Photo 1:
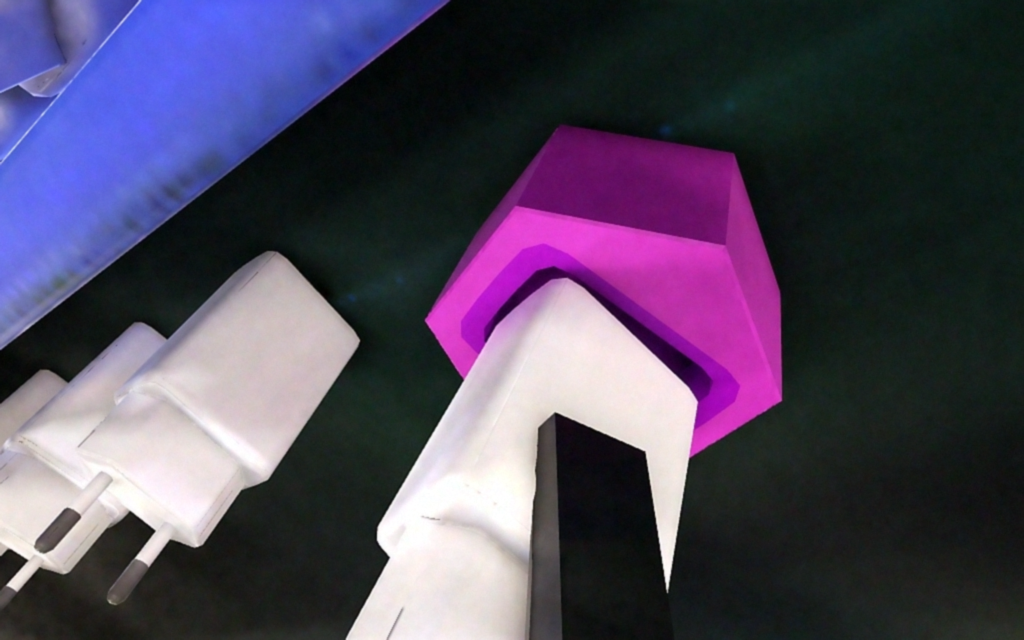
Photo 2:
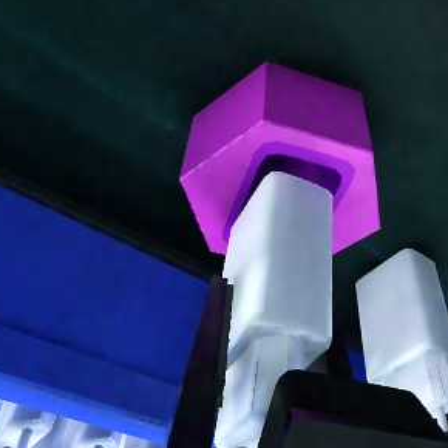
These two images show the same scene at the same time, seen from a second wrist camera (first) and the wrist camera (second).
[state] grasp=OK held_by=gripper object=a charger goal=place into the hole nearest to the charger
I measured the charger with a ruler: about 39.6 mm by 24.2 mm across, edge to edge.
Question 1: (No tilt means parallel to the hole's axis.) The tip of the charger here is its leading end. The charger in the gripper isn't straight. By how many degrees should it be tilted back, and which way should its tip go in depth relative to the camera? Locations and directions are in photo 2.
3°, tip away from the camera

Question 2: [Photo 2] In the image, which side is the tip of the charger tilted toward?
Right

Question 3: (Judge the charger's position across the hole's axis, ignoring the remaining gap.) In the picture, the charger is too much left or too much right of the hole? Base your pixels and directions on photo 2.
Too much left

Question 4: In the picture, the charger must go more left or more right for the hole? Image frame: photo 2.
More right

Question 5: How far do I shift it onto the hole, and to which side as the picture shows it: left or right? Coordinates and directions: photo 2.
2.0 mm to the right

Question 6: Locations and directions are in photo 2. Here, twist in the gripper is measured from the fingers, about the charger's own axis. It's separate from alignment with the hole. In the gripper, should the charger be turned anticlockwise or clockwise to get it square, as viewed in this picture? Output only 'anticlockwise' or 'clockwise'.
anticlockwise

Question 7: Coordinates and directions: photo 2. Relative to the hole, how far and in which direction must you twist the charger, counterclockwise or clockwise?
Twist it 6° counterclockwise.

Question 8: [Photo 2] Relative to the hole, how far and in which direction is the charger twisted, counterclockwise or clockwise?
It's twisted 6° clockwise.
